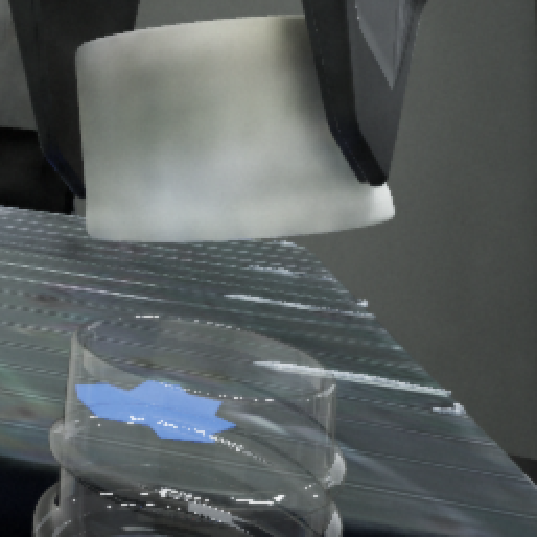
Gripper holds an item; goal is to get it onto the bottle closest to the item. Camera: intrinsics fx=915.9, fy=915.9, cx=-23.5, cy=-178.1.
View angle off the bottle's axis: 75°
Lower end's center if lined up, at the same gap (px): [205, 221]
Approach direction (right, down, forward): [-0.10, 0.97, -0.24]
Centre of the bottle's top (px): [200, 350]
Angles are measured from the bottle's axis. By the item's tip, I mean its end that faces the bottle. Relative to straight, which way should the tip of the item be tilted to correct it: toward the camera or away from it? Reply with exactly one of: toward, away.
away
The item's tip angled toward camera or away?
toward
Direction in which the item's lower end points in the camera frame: [0.08, 0.94, -0.34]
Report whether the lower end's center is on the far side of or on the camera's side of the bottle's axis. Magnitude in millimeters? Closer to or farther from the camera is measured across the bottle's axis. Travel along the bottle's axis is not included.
Far side, 1.4 mm
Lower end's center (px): [236, 224]
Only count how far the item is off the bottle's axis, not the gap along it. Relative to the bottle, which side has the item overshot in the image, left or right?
Right
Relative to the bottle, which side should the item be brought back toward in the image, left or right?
Left
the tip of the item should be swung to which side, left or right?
left
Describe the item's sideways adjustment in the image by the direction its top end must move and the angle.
Right, 11°
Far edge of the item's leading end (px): [236, 212]
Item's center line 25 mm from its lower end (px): [206, 38]
